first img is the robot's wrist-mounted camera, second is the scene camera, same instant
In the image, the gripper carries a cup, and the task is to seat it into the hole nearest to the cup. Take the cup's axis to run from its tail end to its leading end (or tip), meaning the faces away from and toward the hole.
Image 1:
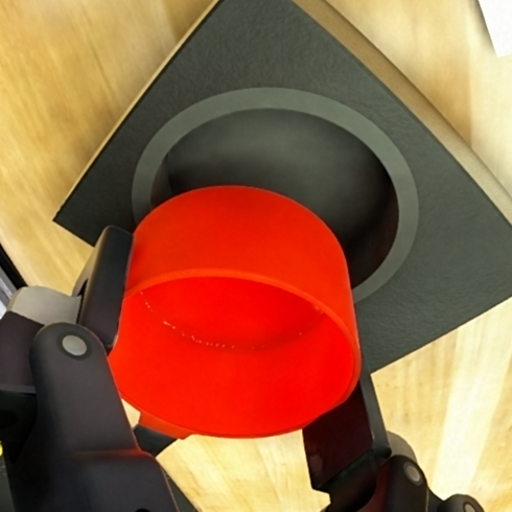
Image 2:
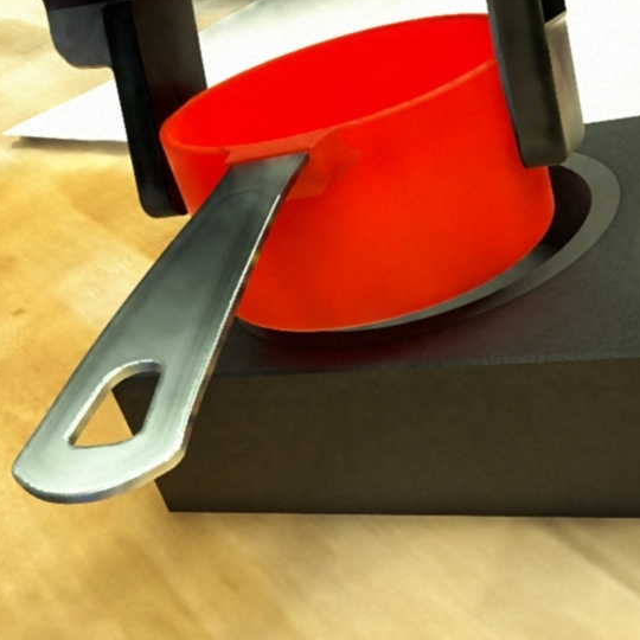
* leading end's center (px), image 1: x=235, y=275
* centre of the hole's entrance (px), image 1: x=273, y=222
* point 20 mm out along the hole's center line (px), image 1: x=266, y=275
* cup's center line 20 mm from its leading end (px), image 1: x=229, y=330
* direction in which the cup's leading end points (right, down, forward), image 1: [0.12, -0.68, 0.72]
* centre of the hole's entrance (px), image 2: x=419, y=238
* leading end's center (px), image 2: x=387, y=254
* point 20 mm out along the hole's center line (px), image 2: x=388, y=141
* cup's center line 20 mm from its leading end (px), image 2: x=357, y=148
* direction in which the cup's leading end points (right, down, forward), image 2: [0.28, 0.86, 0.43]
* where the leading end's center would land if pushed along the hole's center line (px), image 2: x=397, y=283
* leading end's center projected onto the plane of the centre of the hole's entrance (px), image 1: x=238, y=261
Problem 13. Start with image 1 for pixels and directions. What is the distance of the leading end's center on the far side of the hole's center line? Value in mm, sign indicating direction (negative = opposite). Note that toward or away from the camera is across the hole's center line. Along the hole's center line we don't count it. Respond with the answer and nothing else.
16
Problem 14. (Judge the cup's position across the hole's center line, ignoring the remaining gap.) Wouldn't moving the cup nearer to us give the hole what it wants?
Yes
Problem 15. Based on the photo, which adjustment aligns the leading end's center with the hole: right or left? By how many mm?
8 mm right
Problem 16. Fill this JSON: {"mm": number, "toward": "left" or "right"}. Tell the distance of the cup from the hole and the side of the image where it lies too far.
{"mm": 8, "toward": "left"}
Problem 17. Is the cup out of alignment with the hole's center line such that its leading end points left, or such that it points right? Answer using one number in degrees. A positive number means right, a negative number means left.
-3
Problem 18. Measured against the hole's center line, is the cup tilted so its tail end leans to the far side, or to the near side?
near side
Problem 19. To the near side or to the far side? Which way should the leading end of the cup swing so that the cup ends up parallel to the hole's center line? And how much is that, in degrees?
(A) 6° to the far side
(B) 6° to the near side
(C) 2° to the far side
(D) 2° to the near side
D
